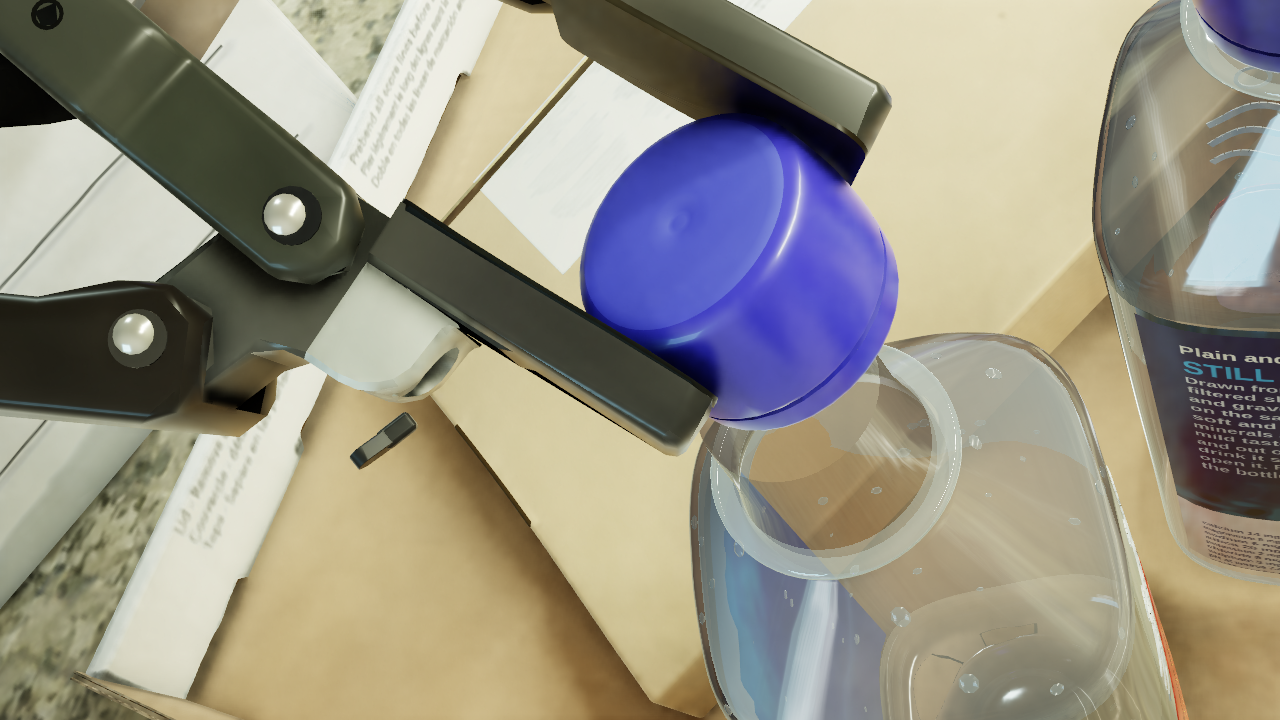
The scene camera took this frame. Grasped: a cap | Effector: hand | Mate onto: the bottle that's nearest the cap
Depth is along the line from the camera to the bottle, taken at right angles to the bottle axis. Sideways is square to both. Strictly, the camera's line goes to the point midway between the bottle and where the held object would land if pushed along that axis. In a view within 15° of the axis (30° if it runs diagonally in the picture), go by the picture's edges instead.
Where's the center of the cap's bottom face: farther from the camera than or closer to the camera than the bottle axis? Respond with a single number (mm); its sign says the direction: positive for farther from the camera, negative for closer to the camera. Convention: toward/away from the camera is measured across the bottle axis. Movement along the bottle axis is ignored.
3.5
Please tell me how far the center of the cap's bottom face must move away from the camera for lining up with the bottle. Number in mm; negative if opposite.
-3.5
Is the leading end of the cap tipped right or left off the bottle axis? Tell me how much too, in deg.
9.7 degrees right
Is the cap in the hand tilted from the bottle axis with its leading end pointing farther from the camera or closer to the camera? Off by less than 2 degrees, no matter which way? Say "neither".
closer
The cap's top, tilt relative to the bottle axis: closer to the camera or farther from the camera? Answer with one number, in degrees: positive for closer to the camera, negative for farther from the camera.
-7.3
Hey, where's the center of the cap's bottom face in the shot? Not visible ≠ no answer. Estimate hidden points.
(787, 317)
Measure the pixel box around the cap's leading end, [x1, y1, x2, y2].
[682, 208, 903, 434]
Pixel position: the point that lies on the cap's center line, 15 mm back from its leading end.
(715, 254)
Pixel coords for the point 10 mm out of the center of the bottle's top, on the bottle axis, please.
(756, 353)
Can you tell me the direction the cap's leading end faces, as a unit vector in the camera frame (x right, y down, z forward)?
[0.59, 0.43, 0.68]
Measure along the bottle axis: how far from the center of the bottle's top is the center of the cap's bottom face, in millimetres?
7.2 mm
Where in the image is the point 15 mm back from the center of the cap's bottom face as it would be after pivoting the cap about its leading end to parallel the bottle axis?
(741, 249)
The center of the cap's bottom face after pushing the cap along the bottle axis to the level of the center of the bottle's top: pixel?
(806, 346)
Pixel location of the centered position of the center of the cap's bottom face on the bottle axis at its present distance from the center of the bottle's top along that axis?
(764, 364)
